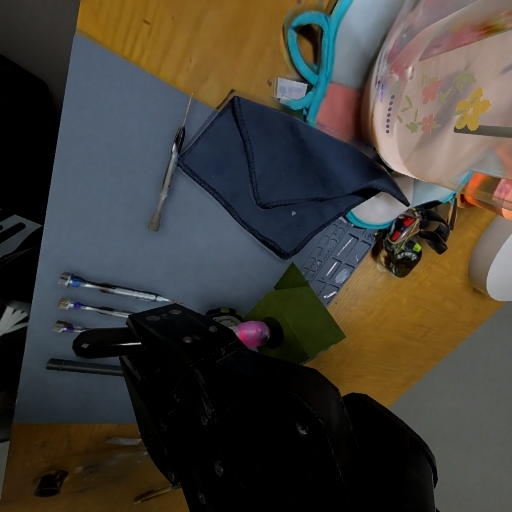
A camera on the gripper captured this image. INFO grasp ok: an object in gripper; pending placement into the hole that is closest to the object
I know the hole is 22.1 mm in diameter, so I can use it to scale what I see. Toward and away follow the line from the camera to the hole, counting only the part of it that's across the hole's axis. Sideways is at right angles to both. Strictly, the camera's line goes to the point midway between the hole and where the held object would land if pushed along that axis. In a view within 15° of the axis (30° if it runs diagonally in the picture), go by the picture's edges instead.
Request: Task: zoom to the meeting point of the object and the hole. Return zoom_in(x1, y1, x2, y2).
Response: zoom_in(190, 270, 290, 370)
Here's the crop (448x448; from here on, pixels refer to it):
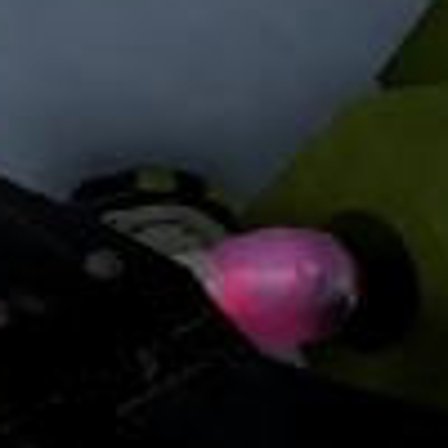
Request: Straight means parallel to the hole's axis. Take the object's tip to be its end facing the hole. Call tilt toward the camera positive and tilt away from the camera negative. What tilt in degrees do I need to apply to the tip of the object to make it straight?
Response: -5.2°
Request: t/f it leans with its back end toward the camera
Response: false
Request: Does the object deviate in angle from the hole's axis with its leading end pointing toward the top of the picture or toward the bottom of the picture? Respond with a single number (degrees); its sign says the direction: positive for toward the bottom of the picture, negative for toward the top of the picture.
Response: 10.4
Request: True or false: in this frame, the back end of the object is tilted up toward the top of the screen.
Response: True
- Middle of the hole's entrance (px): (362, 281)
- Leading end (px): (345, 282)
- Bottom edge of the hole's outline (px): (385, 355)
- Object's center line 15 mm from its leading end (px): (266, 286)
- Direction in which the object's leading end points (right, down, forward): [0.79, 0.15, 0.60]
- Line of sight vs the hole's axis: 42.5 deg
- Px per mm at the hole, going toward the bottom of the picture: 6.8
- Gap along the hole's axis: 3 mm
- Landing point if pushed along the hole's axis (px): (358, 277)
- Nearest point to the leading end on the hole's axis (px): (348, 285)
